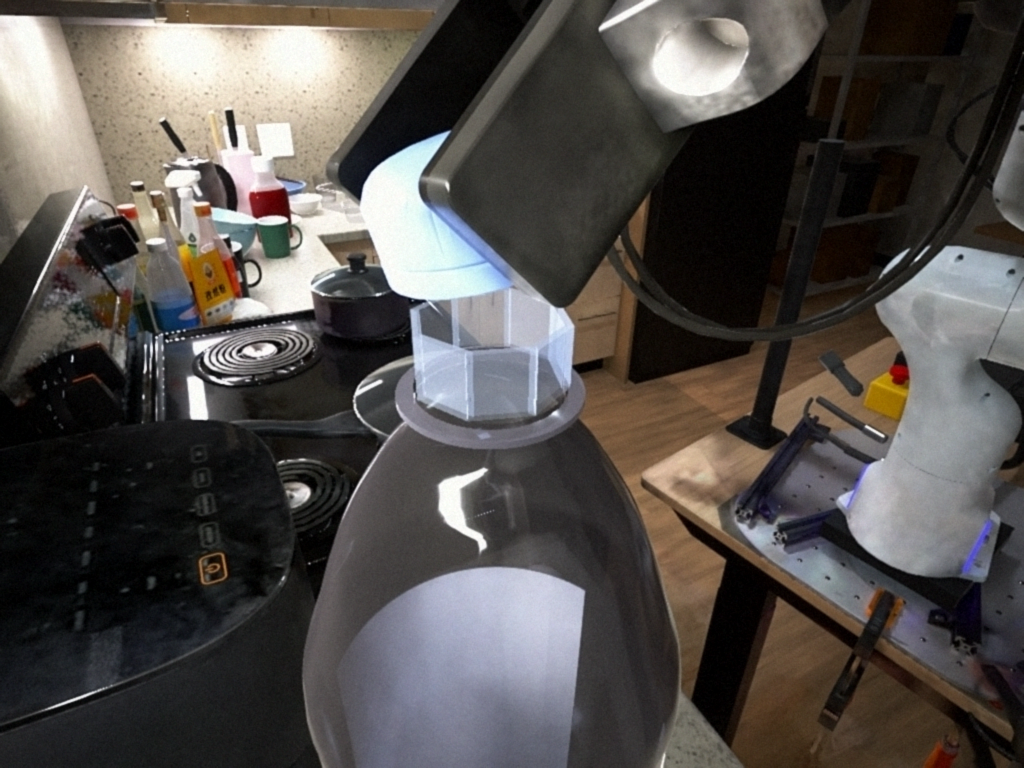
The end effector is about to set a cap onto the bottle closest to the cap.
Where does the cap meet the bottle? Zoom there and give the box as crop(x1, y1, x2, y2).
crop(320, 70, 700, 450)
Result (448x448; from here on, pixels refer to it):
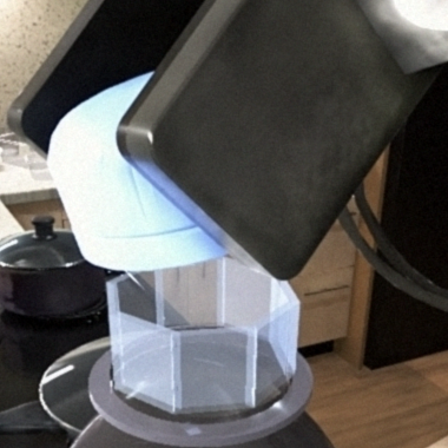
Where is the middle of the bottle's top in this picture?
(200, 291)
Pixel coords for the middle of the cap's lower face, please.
(206, 209)
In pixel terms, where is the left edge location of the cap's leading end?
(83, 242)
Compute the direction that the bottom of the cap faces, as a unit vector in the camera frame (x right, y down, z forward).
[0.26, 0.81, 0.53]
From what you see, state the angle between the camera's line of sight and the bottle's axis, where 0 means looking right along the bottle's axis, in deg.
67 degrees
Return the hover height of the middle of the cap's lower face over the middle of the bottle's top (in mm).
12.5 mm
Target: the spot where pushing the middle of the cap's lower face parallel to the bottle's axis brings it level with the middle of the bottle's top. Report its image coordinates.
(207, 302)
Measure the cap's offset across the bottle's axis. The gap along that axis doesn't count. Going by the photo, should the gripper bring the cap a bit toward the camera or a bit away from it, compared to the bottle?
A bit away from the camera, 3.5 mm.
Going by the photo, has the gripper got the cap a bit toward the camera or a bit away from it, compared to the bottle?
A bit toward the camera, 3.5 mm.
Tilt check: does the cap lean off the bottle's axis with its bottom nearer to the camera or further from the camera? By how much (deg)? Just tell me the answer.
Further, 3 degrees
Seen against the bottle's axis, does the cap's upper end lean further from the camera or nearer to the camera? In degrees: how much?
Nearer, 3 degrees
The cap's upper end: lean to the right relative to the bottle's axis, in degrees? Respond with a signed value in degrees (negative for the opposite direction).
-16
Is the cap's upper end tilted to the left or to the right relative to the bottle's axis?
Left
